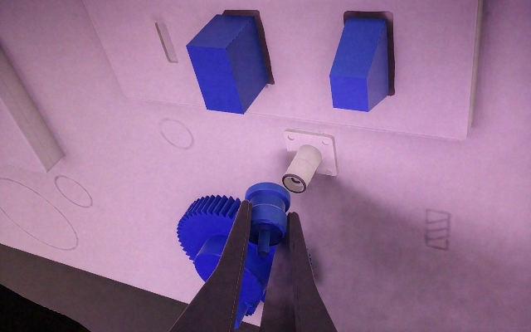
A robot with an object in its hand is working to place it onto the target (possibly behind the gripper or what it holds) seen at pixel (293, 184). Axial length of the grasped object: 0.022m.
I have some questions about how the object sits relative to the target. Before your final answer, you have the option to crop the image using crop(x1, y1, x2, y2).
crop(200, 130, 360, 290)
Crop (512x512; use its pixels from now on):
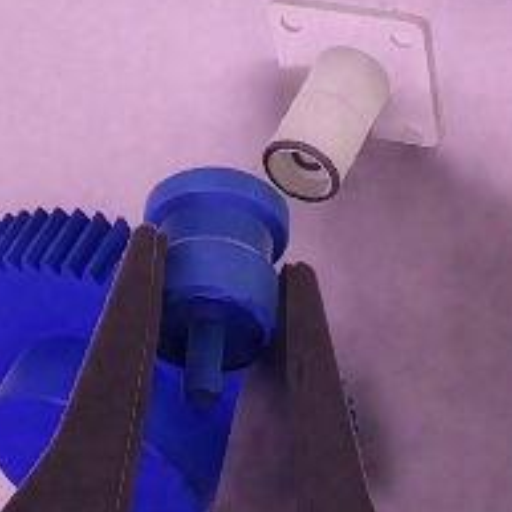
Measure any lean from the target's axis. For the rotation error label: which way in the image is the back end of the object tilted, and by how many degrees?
Right, 19°
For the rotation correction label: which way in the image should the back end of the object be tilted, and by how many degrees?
Left, 19°
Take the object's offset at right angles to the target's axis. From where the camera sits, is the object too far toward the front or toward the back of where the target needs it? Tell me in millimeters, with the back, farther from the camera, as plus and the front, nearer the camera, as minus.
+5.0 mm
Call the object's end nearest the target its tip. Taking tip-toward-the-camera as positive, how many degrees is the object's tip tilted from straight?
-7 degrees
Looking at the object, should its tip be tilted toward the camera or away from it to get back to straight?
toward
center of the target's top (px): (299, 174)
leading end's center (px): (217, 211)
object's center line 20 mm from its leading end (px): (202, 376)
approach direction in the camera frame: [0.41, -0.67, 0.62]
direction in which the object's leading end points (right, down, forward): [0.07, -0.72, 0.69]
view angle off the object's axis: 50°
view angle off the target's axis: 52°
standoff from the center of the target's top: 5.4 mm
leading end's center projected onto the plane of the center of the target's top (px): (239, 174)
